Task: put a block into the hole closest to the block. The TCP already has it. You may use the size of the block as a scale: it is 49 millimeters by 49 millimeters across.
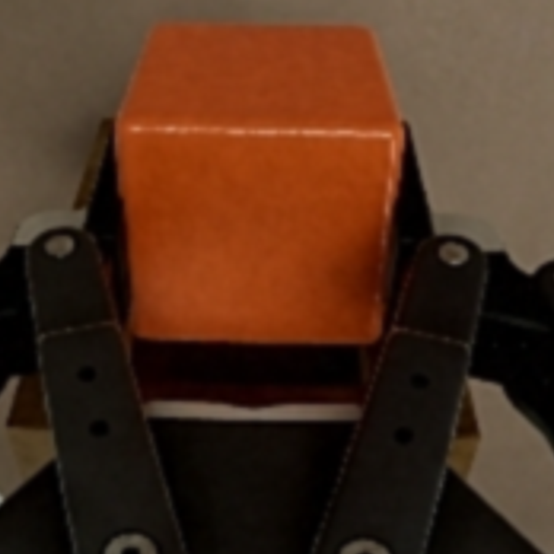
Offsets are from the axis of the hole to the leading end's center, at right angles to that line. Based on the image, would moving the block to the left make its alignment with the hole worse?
No

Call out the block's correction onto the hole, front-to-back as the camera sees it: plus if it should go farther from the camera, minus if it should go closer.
-2.2 mm

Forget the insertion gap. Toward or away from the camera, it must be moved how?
Toward the camera

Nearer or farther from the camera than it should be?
farther

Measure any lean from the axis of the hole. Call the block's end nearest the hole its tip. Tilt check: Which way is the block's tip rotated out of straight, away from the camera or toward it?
The tip is rotated 4° toward the camera.

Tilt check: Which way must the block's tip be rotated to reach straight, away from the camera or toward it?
The tip must be rotated 4° away from the camera.

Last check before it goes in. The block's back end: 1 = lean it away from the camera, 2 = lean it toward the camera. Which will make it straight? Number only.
2
